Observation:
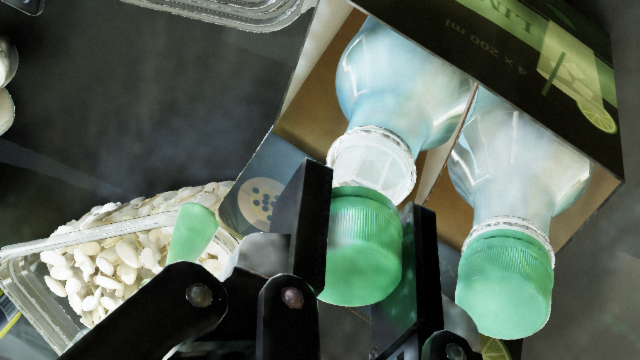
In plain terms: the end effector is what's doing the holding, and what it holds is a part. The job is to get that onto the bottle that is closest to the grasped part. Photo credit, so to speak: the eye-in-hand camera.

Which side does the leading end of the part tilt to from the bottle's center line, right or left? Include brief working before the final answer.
Leading end at (351, 219)
10 mm back along its center line: (350, 248)
If it were straight, that would be at (341, 243)
The difference has a component of 10.4 px right
At about 4.06 px/mm, that's 10.4 / 4.06 = 2.6 mm
Its back end leans asin(2.6 / 10) = 15° that way, so its leading end points left
Answer: left
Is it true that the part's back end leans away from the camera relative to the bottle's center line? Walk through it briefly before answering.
If it were straight, the part would be seen about 42° from end-on
It's seen about 47° from end-on
Its back end leans 47 - 42 = 5° away from the camera, so its leading end points toward the camera
Answer: yes
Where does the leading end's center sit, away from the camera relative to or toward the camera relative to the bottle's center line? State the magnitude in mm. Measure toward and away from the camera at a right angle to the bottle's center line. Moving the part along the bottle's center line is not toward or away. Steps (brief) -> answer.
Leading end at (351, 219), bottle at (354, 207)
Gap along the axis ≈ 5.5 mm
Pushed straight on, it lands at (356, 206)
Its miss has a component of 1.7 px toward the camera
Scale that way ≈ 2.87 px/mm
Offset = 1.7 / 2.87 = 0.6 mm
Answer: 0.6 mm toward
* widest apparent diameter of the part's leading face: 96 px
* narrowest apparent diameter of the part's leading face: 65 px
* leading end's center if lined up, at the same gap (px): (349, 220)
